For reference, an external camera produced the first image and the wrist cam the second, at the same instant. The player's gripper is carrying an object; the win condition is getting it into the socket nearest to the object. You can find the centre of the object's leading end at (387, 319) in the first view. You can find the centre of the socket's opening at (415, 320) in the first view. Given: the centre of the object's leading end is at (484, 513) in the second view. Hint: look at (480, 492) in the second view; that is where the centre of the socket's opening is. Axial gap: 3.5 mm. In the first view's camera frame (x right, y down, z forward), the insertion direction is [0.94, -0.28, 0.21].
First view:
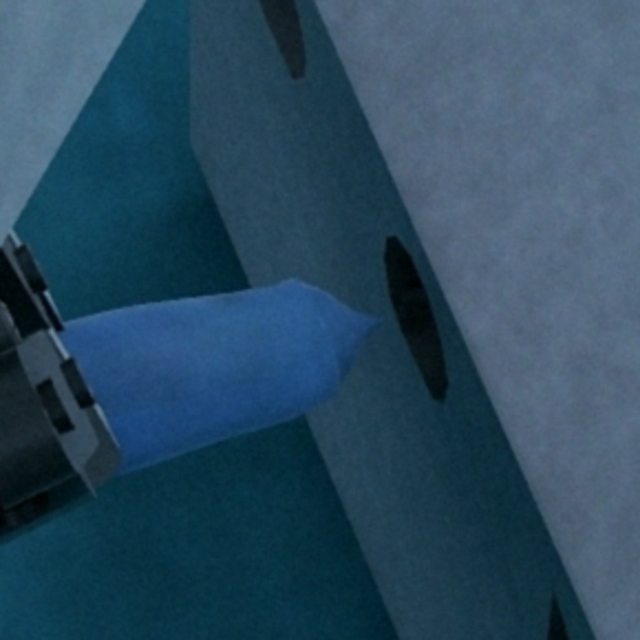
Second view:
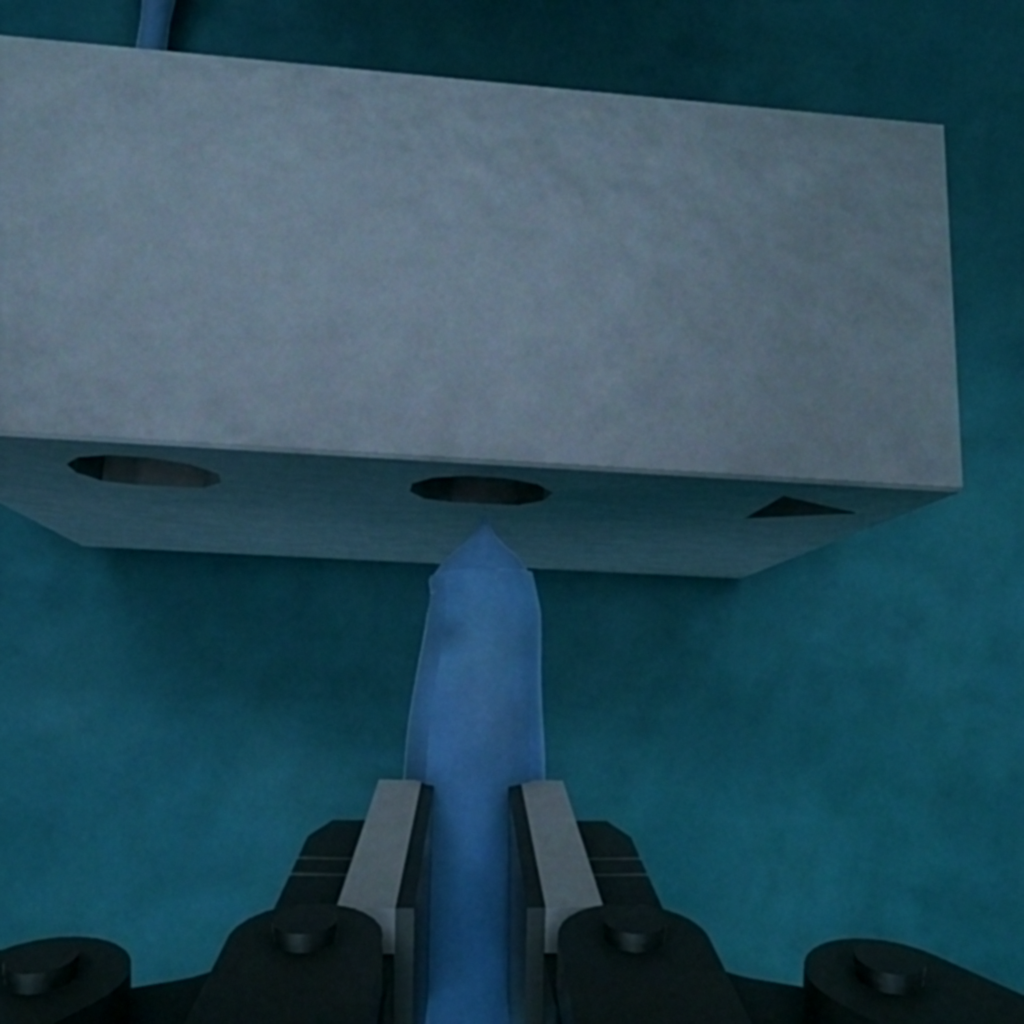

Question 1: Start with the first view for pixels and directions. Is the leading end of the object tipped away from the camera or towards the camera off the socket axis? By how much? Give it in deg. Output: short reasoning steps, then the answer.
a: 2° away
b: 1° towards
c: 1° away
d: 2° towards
If it were straight, the object would be seen about 78° from end-on
It's seen about 76° from end-on
Its rear end leans 78 - 76 = 2° towards the camera, so its leading end points away from the camera
So: a
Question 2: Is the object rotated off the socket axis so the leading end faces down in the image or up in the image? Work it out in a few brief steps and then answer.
Leading end at (387, 319)
30 mm back along its center line: (118, 391)
If it were straight, that would be at (119, 400)
The difference has a component of 8.9 px up in the image
At about 9.57 px/mm, that's 8.9 / 9.57 = 0.9 mm
Its rear end leans asin(0.9 / 30) = 2° that way, so its leading end points down in the image
So: Down
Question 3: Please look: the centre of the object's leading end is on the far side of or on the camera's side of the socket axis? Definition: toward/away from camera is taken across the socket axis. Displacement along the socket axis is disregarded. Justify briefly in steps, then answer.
The first view: leading end at (387, 319), socket at (415, 320)
The second view: leading end at (484, 513), socket at (480, 492)
Let g be the gap along the axis, d the offset away from the first view's camera, and s the offset downward in the first view
s ≈ -1.0 mm
In the first view it looks 2.8 mm out along the axis: 0.98 g + 0.21 d = 2.8
In the second view it looks 0.6 mm across the axis (right is positive): -0.55 d + 0.84 s = 0.6
Solving: g = 3.4 mm, d = -2.6 mm
So: Camera's side
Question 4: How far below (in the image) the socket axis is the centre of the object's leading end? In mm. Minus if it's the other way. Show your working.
Leading end at (387, 319), socket at (415, 320)
Gap along the axis ≈ 3.5 mm
Pushed straight in, it lands at (418, 310)
Its miss has a component of 9.4 px up in the image
Scale that way ≈ 9.42 px/mm
Offset = 9.4 / 9.42 = 1.0 mm
So: -1.0
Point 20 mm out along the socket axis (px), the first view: (238, 374)
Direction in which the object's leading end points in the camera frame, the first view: [0.93, -0.25, 0.25]
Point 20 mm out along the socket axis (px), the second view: (474, 641)
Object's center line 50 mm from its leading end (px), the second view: (467, 921)
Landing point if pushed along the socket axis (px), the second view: (486, 487)
